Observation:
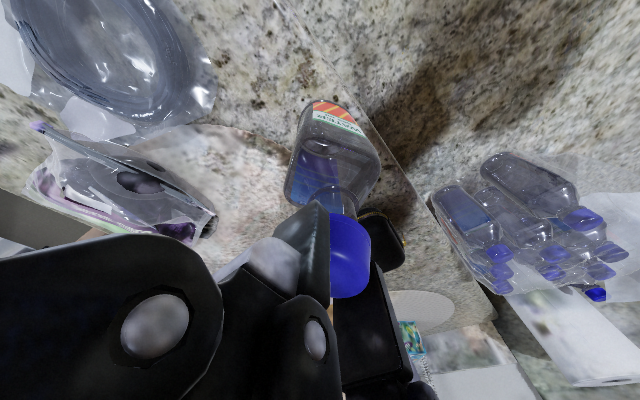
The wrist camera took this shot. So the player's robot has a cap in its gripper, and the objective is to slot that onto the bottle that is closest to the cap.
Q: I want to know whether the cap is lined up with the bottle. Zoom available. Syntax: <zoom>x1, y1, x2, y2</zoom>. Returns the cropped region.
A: <zoom>280, 130, 410, 260</zoom>
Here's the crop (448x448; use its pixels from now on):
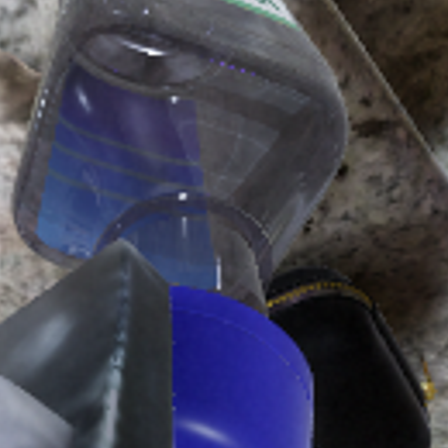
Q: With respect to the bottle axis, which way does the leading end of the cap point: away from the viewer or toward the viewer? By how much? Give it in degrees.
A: 2 degrees away
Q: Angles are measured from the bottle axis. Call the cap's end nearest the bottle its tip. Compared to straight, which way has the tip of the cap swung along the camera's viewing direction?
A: Away from the camera
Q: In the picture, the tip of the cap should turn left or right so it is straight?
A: left
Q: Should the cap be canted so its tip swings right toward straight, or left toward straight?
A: Left
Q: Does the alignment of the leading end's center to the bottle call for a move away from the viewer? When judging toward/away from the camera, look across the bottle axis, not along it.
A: Yes
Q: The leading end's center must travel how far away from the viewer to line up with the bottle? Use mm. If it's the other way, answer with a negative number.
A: 10.8
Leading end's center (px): [184, 378]
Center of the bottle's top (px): [187, 334]
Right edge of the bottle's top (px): [270, 327]
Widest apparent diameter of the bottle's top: 165 px
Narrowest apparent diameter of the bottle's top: 114 px
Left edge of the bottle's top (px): [105, 341]
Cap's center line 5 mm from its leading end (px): [177, 410]
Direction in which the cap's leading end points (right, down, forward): [0.23, -0.59, 0.77]
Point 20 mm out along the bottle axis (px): [198, 446]
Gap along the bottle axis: 17.4 mm
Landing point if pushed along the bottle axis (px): [177, 283]
